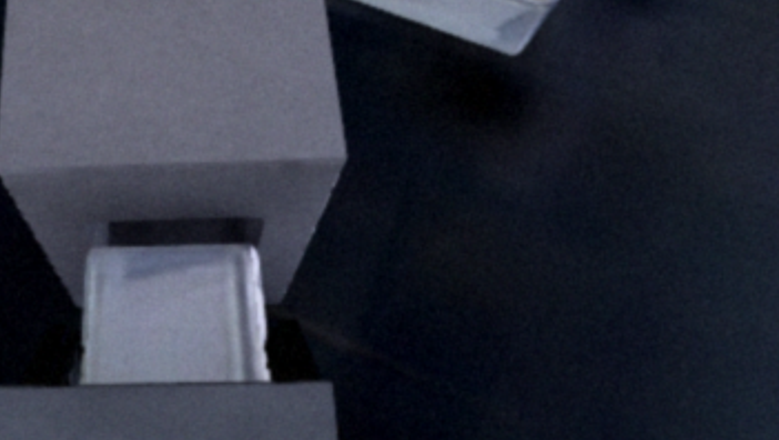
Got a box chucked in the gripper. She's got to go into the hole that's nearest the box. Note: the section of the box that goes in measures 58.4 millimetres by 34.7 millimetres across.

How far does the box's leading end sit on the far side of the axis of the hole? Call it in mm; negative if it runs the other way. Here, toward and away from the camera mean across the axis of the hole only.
-2
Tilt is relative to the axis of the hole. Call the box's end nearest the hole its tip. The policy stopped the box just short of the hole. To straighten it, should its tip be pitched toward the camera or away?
Its tip should be pitched toward the camera.
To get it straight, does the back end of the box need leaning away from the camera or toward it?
Away from the camera
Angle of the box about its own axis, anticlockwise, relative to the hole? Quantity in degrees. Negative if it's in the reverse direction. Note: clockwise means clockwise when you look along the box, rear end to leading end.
1.7
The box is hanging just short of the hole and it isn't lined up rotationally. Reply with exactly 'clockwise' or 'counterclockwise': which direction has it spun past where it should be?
counterclockwise
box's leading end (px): (177, 298)
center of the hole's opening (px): (175, 258)
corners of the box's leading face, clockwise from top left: (89, 242), (252, 236), (249, 345), (117, 348)
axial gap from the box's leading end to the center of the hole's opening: 10 mm
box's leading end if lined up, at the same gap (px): (177, 301)
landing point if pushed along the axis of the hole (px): (175, 255)
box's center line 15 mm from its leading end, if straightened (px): (179, 369)
